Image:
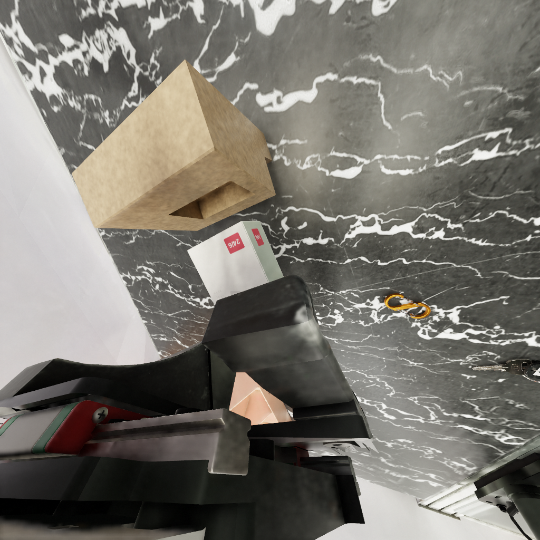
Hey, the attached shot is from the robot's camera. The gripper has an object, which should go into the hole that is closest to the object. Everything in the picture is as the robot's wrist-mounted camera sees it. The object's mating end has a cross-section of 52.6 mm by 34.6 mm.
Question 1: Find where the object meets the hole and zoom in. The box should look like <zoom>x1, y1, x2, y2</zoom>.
<zoom>120, 150, 280, 310</zoom>
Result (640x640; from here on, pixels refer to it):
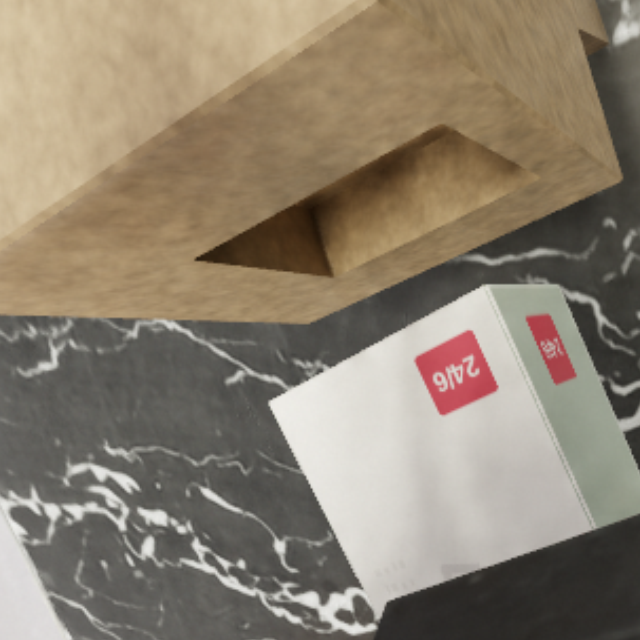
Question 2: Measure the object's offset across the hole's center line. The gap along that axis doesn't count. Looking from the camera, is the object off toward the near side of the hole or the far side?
Far side
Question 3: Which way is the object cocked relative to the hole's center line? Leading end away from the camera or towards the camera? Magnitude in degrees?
Towards, 1°
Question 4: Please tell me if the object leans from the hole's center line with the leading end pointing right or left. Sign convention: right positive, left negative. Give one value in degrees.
-7
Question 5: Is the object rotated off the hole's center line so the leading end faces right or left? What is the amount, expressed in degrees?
Left, 7°
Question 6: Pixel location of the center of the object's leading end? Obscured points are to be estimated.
(419, 339)
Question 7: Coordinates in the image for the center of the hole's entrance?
(376, 216)
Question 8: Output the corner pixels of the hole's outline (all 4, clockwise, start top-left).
(191, 260), (442, 122), (541, 177), (333, 277)
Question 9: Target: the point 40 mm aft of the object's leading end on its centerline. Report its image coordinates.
(503, 517)
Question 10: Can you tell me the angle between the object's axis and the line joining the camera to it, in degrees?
81°
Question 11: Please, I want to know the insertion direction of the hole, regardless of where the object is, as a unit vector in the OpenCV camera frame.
[-0.30, -0.95, -0.10]
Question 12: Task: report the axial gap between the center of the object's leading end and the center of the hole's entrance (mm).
21.4 mm
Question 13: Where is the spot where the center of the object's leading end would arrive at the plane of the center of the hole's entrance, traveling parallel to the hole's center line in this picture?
(383, 235)
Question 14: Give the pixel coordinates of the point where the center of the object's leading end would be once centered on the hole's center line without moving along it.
(414, 330)
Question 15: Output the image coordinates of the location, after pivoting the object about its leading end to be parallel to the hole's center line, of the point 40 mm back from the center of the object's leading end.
(482, 526)
